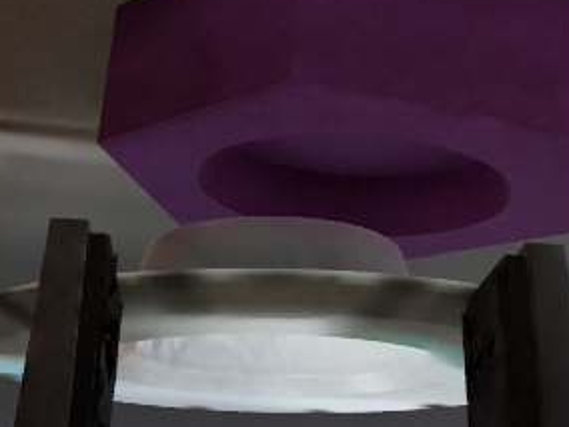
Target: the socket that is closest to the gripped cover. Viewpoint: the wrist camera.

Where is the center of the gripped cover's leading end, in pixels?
(273, 249)

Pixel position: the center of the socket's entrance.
(351, 190)

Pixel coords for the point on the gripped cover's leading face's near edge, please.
(271, 212)

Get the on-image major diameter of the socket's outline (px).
316 px

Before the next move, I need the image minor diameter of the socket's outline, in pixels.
102 px

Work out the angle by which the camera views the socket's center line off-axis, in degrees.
71 degrees

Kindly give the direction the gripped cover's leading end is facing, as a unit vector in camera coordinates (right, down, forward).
[0.03, -0.91, 0.41]

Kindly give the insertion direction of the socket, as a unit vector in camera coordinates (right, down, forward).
[0.10, -0.90, 0.41]

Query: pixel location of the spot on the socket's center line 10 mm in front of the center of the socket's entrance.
(348, 250)

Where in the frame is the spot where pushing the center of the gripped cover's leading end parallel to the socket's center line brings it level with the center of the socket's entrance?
(278, 187)

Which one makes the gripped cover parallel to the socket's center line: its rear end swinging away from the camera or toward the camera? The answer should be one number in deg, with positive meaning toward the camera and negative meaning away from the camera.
1

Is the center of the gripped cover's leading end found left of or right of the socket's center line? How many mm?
left, 12.0 mm

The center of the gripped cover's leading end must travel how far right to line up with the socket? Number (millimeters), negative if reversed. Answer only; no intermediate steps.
12.0

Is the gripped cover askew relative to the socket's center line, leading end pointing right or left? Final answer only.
left

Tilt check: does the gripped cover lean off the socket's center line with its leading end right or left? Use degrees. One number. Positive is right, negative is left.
-4
